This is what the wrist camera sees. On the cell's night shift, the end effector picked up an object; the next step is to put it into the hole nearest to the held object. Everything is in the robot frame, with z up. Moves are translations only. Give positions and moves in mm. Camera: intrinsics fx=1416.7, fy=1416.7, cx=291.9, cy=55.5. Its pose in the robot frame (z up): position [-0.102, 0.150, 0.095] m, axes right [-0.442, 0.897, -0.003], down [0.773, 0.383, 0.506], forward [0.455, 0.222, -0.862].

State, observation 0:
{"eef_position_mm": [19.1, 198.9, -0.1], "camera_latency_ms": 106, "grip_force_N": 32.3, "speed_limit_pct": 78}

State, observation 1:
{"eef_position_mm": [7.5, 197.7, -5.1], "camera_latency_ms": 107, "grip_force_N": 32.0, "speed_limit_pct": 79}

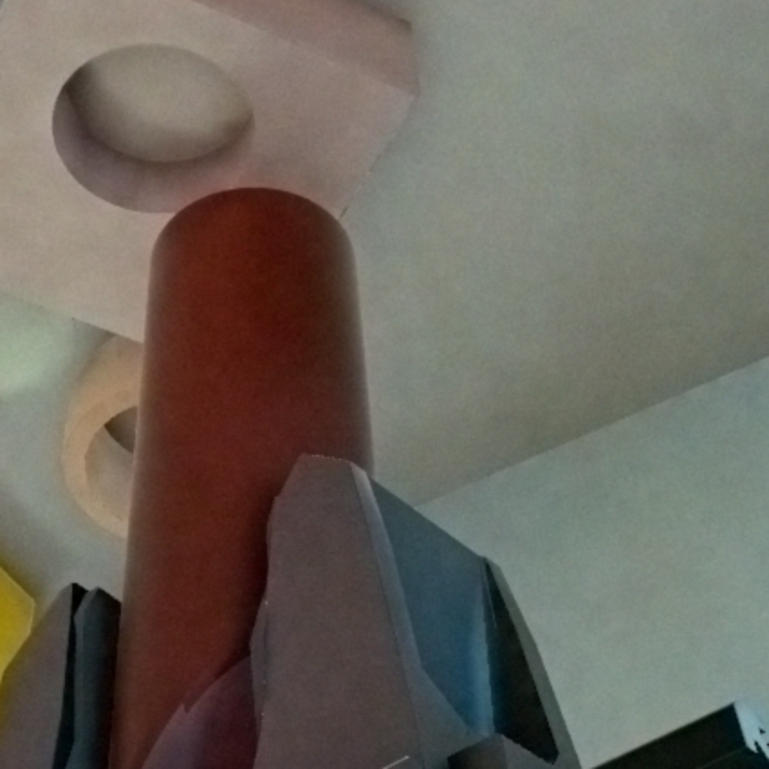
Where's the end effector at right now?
[7.5, 197.7, -5.1]

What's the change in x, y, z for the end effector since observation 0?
[-11.6, -1.2, -5.0]

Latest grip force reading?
32.0 N

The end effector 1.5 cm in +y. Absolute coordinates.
[7.5, 212.7, -5.1]
